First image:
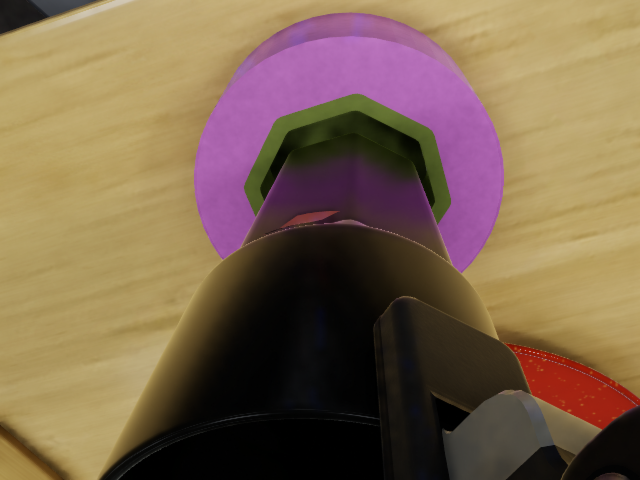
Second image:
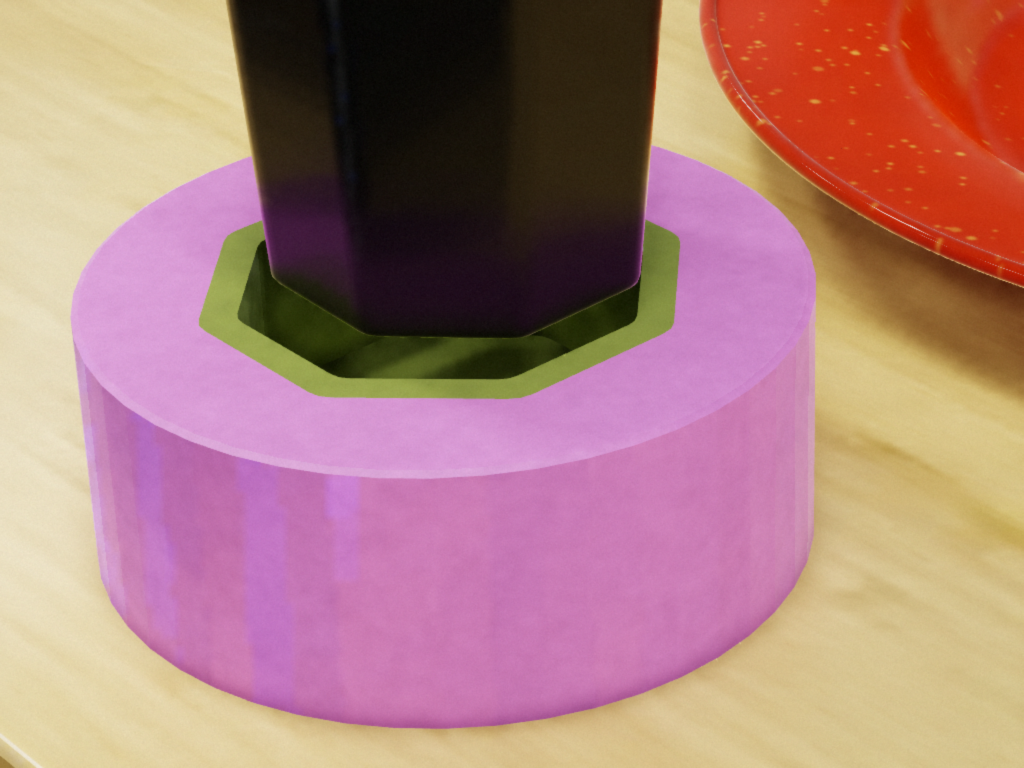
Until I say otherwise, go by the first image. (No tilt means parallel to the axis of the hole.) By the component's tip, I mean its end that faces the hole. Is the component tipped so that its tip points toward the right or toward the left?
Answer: Its tip points toward the right.

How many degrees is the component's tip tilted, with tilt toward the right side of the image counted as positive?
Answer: 2°

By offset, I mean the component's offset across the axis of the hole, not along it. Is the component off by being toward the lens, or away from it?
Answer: Away from the lens, 2.7 mm.
